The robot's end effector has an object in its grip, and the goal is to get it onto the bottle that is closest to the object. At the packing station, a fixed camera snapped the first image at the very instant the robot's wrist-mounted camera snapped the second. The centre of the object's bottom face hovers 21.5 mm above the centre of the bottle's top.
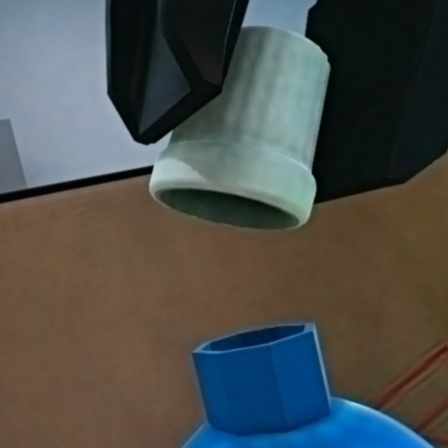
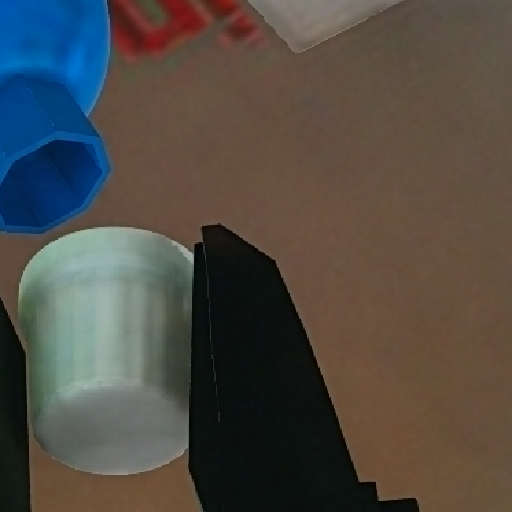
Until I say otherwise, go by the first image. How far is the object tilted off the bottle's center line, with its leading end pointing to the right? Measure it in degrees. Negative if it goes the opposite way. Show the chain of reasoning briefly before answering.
Leading end at x=224, y=210
20 mm back along its center line: x=256, y=86
If it were straight, that would be at x=196, y=87
The difference has a component of 59.8 px to the right
At about 6.68 px/mm, that's 59.8 / 6.68 = 9.0 mm
Its tail end leans asin(9.0 / 20) = 27° that way, so its leading end points to the left
Answer: -27
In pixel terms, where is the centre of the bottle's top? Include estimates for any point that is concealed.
x=252, y=337
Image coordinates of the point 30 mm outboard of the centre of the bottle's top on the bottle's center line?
x=211, y=159
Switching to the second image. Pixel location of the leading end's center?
x=114, y=289
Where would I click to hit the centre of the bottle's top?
x=48, y=184
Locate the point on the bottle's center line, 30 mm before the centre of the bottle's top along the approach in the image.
x=144, y=333
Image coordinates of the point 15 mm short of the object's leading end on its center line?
x=114, y=376
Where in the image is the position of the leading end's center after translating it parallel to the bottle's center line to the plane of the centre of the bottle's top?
x=48, y=185
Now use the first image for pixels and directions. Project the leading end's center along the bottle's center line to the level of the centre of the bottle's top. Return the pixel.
x=253, y=337
